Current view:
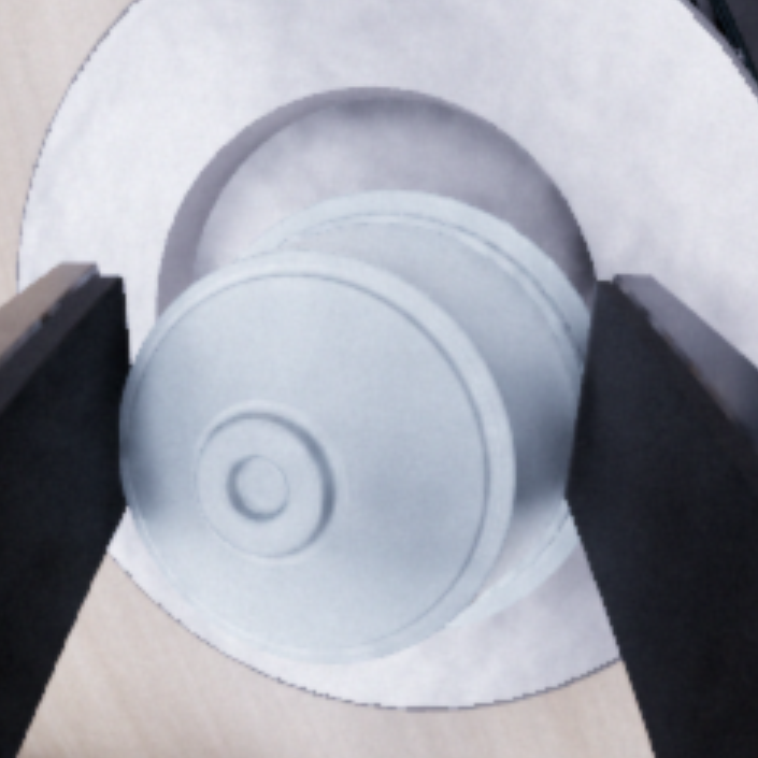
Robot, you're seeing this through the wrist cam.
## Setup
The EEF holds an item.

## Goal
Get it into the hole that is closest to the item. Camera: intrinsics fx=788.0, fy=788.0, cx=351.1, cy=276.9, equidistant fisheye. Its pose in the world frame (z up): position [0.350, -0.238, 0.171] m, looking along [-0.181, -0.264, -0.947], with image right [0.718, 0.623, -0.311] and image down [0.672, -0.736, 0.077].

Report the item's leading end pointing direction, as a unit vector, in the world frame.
[0.07, -0.06, -1.00]

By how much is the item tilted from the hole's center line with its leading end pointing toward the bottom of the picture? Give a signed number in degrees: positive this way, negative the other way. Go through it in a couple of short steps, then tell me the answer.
Leading end at (386, 418)
30 mm back along its center line: (287, 472)
If it were straight, that would be at (290, 503)
The difference has a component of 29.8 px toward the top of the picture
At about 10.98 px/mm, that's 29.8 / 10.98 = 2.7 mm
Its back end leans asin(2.7 / 30) = 5° that way, so its leading end points toward the bottom of the picture
Answer: 5

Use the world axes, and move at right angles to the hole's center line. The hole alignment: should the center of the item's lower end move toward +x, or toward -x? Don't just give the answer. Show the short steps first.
Move to the right ≈ -4.9 mm, along [0.76, 0.66, 0.00]
Move toward the bottom of the picture ≈ -10.5 mm, along [0.66, -0.76, 0.00]
x: -4.9 × 0.76 + -10.5 × 0.66 = -10.7 mm
Answer: -x

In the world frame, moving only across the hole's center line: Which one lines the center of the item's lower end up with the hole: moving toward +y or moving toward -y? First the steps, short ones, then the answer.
Move to the right ≈ -4.9 mm, along [0.76, 0.66, 0.00]
Move toward the bottom of the picture ≈ -10.5 mm, along [0.66, -0.76, 0.00]
y: -4.9 × 0.66 + -10.5 × -0.76 = 4.7 mm
Answer: +y

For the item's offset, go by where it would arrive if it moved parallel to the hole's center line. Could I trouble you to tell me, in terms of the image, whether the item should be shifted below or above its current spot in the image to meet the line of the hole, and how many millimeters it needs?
Above, 10.5 mm

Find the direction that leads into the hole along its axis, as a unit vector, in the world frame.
[0.00, 0.00, -1.00]

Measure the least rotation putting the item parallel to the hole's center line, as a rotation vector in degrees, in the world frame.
[4, 4, 0]

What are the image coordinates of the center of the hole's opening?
(359, 325)

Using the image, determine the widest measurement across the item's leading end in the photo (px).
441

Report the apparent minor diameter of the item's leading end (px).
421

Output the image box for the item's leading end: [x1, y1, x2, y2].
[188, 191, 616, 627]

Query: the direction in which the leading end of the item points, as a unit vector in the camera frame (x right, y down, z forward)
[0.32, 0.01, 0.95]

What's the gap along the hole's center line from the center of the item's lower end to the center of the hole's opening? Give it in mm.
4.8 mm

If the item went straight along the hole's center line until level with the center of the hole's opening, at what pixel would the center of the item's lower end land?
(396, 409)

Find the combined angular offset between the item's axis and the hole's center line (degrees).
5
